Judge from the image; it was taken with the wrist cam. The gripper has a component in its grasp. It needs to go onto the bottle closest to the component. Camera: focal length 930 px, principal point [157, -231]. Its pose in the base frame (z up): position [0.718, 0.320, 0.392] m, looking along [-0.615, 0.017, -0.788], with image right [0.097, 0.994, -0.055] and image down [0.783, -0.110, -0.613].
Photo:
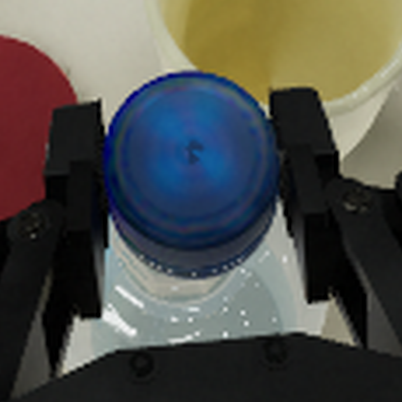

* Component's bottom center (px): [191, 187]
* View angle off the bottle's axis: 12.6°
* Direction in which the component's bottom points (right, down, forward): [0.04, 0.70, 0.72]
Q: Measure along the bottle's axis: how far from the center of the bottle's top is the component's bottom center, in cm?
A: Hard to tell from nearly end-on: roughly 0 to 0.9 cm. A look from the side would settle it.
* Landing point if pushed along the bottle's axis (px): [192, 195]
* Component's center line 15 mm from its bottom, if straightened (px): [189, 165]
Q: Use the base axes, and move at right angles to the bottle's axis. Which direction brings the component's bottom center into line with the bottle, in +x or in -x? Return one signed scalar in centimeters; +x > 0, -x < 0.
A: 0.2
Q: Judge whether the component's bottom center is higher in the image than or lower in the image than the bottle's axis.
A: Higher
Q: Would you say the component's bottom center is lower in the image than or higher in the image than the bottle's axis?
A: Higher
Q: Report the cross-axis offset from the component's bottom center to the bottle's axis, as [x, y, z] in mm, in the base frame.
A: [2.1, -3.6, 0.0]
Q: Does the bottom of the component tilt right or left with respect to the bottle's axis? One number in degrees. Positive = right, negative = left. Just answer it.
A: -0.8
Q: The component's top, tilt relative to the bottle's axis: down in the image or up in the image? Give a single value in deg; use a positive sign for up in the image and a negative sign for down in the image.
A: 6.2
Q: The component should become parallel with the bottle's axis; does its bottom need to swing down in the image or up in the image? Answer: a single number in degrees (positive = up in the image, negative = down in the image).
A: 6.2
